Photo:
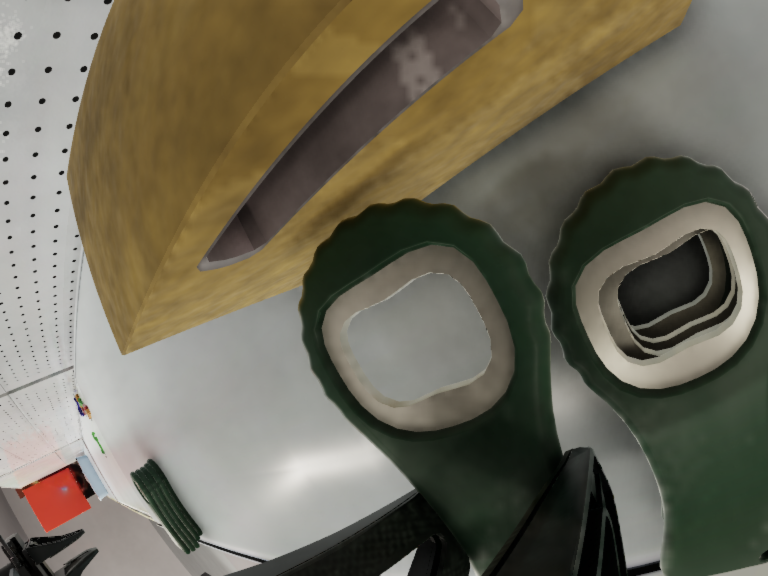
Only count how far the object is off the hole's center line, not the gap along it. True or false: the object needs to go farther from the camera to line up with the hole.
False
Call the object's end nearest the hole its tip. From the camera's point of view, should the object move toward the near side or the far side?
Toward the near side.
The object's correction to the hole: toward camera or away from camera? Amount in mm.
Toward camera, 21.9 mm.
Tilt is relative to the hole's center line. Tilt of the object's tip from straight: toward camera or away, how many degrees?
Away, 2°
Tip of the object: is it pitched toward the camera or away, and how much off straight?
Away, 2°
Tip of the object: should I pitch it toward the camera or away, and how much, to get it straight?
Toward, 2°
